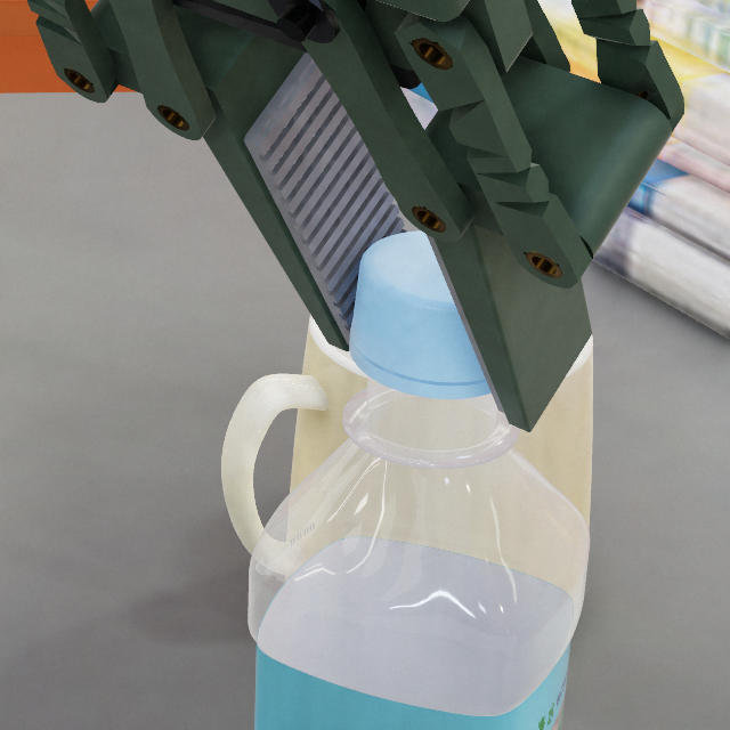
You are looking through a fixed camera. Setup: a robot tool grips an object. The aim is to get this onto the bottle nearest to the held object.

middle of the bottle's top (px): (431, 417)
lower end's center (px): (433, 356)
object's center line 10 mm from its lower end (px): (439, 309)
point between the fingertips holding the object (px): (454, 329)
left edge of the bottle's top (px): (342, 411)
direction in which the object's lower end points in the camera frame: [-0.10, 0.86, 0.49]
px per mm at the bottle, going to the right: 5.3
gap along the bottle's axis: 13.9 mm
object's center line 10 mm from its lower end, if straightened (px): (436, 307)
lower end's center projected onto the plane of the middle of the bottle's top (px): (429, 422)
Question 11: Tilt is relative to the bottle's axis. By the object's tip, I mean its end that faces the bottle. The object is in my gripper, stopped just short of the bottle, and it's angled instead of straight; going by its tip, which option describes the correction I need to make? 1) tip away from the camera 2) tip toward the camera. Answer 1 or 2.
2
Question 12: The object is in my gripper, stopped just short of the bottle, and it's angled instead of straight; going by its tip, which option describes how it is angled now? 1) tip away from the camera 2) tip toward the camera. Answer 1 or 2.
1
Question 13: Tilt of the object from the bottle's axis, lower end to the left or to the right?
left
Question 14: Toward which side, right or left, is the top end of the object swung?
right
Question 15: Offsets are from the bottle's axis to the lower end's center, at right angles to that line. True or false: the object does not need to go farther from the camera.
False
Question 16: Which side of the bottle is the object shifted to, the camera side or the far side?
The camera side, 1.9 mm.
